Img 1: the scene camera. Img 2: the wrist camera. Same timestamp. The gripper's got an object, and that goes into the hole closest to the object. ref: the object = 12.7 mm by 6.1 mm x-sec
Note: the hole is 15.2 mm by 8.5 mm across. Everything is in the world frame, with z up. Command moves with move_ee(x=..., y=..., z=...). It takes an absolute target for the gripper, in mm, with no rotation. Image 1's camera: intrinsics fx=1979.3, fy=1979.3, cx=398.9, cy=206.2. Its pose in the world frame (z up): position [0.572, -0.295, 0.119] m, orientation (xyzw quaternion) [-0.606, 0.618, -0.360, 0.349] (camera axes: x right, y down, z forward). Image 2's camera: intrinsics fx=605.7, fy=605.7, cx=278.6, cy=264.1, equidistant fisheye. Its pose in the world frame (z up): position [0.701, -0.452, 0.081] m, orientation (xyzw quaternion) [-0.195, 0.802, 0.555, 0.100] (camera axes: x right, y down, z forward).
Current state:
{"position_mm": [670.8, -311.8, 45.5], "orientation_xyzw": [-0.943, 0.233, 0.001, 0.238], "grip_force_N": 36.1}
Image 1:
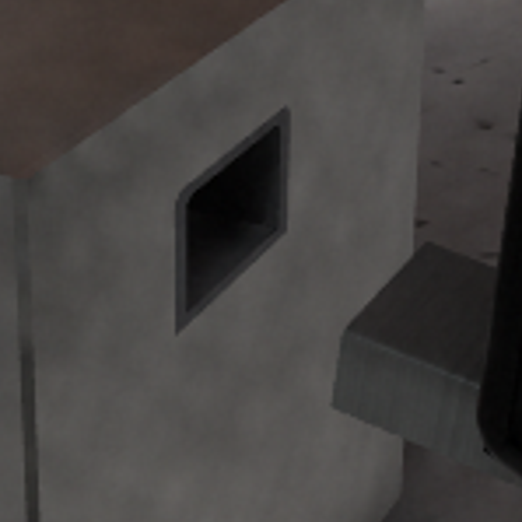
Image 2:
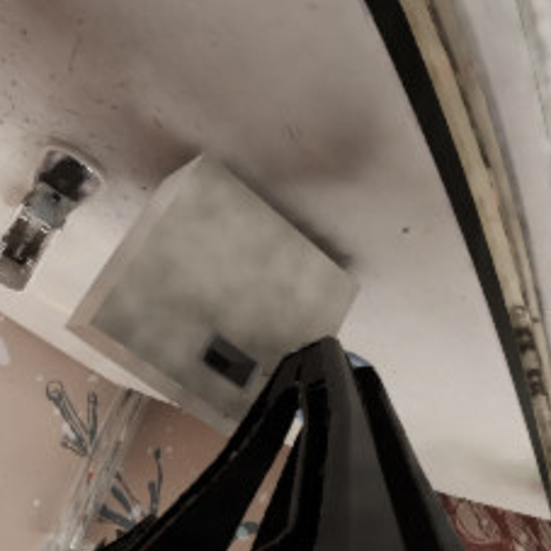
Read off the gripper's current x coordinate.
670.8

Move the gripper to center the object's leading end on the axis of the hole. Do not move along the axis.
move_ee(x=678.6, y=-315.0, z=45.8)
